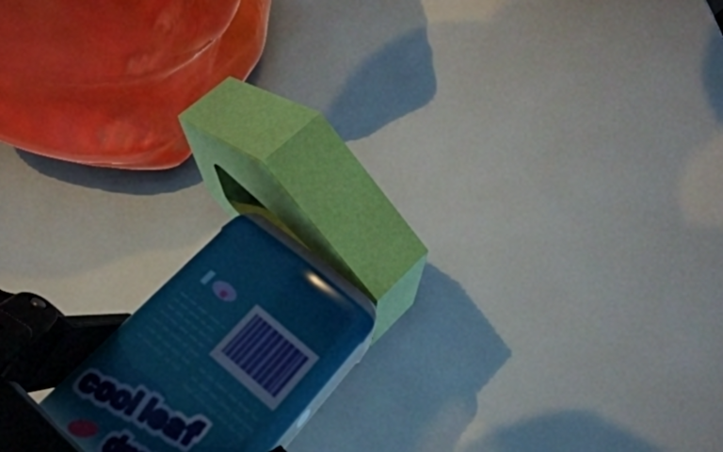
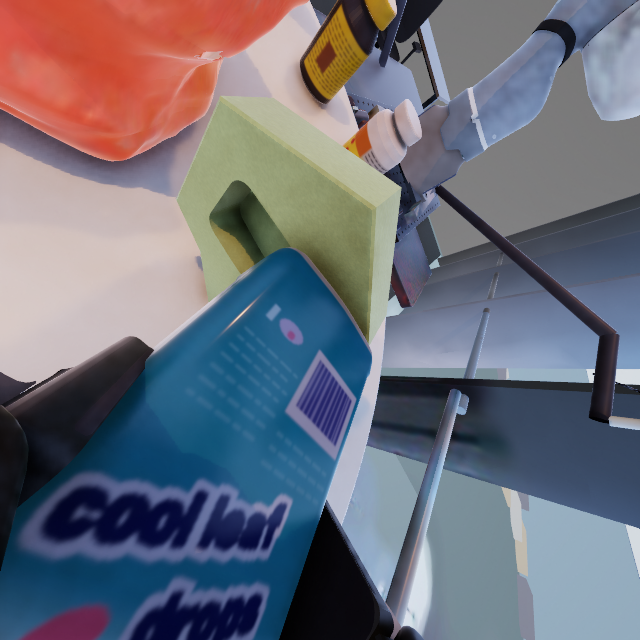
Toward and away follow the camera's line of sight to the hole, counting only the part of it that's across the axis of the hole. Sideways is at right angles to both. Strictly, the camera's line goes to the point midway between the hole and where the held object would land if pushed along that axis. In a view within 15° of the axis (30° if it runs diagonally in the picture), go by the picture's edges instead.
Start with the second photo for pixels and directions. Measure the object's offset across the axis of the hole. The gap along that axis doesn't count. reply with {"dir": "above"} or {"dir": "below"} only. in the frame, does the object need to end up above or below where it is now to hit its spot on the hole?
{"dir": "above"}

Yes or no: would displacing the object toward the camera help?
No

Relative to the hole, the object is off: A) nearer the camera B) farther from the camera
A

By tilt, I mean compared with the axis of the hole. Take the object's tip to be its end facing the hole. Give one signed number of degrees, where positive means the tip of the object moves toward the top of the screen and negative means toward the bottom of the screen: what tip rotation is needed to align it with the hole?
-6

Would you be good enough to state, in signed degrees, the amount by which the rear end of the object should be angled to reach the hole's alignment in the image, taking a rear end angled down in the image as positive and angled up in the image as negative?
-6°

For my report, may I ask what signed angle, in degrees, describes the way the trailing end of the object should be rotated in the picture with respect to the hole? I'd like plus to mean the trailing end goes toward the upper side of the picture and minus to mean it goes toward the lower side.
+6°

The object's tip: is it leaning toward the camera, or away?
away

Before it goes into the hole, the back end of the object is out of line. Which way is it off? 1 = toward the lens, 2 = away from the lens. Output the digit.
1

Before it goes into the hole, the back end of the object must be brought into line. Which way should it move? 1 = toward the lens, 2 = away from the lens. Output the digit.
2
